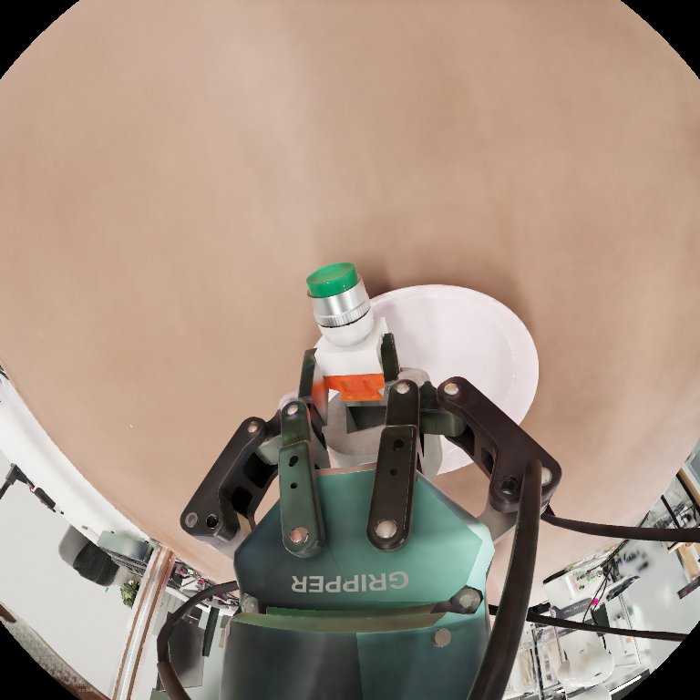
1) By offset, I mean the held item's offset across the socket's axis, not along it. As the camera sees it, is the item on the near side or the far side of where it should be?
the far side
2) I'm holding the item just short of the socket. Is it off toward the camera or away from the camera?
It's off away from the camera.
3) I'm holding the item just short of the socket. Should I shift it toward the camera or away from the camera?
I should shift it toward the camera.
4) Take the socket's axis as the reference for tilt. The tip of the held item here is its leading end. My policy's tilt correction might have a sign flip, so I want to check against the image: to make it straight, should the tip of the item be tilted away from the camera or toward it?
The tip should be tilted toward the camera.
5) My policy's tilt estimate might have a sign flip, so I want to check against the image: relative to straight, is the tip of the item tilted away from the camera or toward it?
The tip is tilted away from the camera.
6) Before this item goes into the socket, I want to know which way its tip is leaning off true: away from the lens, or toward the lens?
Away from the lens
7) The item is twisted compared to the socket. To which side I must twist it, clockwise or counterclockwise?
Counterclockwise
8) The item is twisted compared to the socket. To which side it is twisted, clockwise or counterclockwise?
Clockwise
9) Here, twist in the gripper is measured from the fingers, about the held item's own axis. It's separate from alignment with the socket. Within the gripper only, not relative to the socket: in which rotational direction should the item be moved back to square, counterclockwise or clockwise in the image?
Counterclockwise
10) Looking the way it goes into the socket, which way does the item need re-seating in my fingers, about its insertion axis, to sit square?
Counterclockwise
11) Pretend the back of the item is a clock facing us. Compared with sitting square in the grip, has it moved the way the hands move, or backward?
It has moved the way the hands move, 13°.
